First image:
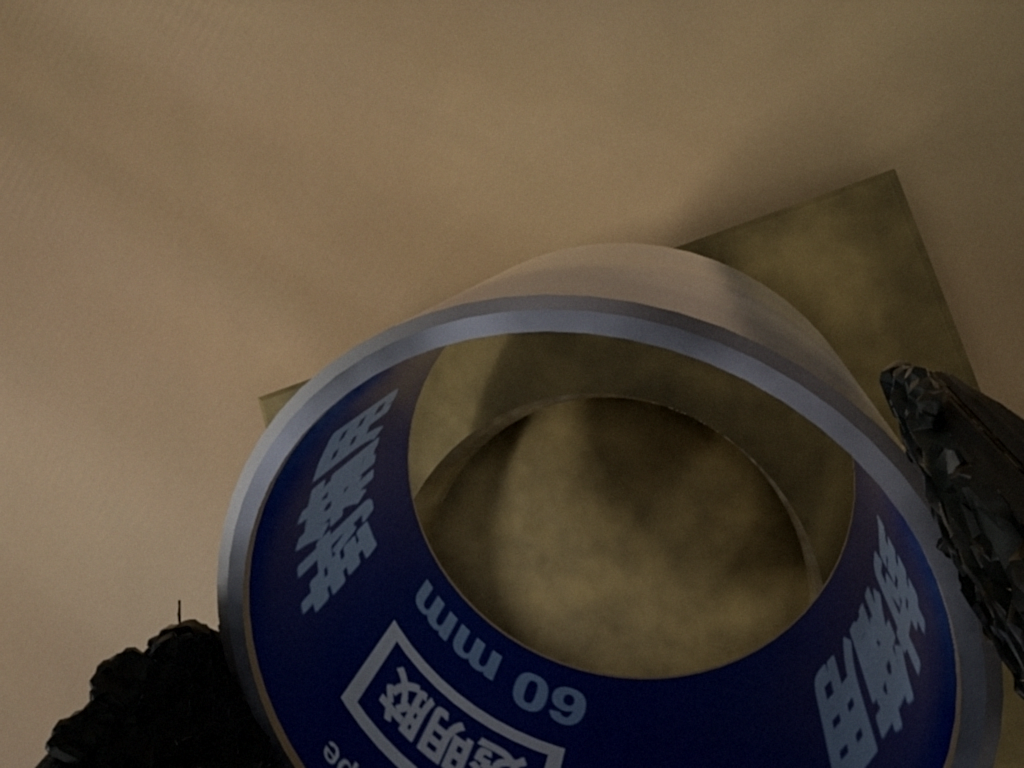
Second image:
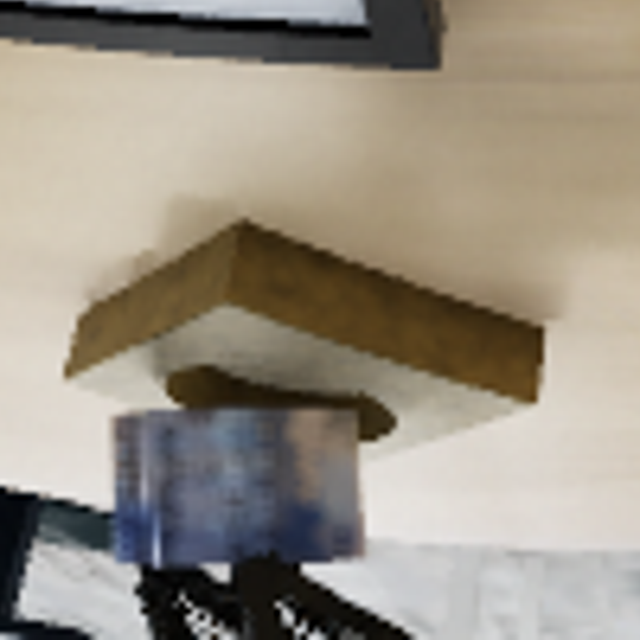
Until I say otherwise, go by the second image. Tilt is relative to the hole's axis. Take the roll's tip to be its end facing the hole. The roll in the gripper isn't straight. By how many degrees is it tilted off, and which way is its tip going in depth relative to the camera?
13.3°, tip toward the camera
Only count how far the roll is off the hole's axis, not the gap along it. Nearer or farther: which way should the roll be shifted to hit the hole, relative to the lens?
Farther
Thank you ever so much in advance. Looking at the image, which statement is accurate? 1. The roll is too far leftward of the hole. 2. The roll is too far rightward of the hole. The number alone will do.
1
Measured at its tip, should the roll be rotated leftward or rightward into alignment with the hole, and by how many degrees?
Rightward, 12.9°
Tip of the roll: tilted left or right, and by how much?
Left by 12.9°
